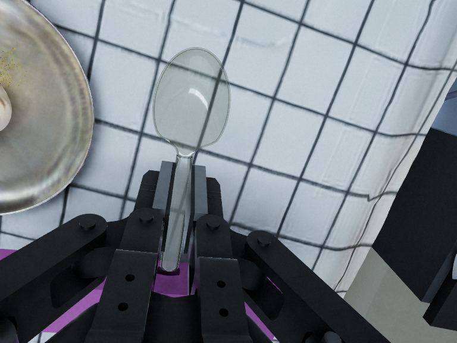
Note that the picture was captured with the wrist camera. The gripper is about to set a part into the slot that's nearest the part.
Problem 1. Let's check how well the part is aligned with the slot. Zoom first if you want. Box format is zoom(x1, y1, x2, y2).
zoom(110, 220, 210, 320)
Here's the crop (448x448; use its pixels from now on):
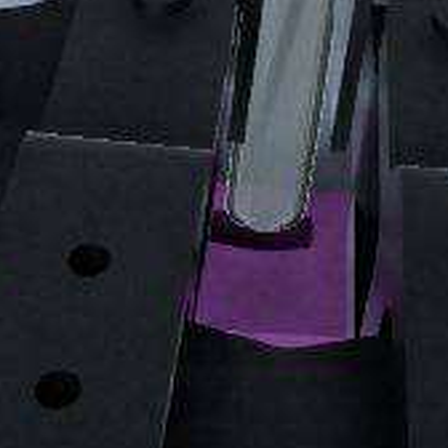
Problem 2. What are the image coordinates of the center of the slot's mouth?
(260, 231)
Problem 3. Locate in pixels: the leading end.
(262, 229)
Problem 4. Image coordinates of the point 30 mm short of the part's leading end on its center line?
(282, 79)
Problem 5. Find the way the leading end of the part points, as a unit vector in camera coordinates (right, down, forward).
[-0.18, 0.78, 0.60]
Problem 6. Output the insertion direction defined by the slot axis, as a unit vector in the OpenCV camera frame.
[-0.19, 0.79, 0.59]
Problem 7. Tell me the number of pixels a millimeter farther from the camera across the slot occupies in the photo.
6.2
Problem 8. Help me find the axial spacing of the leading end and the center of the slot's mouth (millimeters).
3.4 mm
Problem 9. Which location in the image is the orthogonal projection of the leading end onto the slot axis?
(262, 215)
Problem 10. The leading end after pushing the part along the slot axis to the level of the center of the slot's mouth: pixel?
(260, 245)
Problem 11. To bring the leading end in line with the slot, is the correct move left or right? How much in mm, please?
Left, 0.3 mm
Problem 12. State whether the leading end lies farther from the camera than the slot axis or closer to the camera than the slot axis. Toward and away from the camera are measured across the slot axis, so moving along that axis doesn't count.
Closer
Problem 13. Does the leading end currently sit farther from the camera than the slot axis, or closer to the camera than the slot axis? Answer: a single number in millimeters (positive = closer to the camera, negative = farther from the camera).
2.2
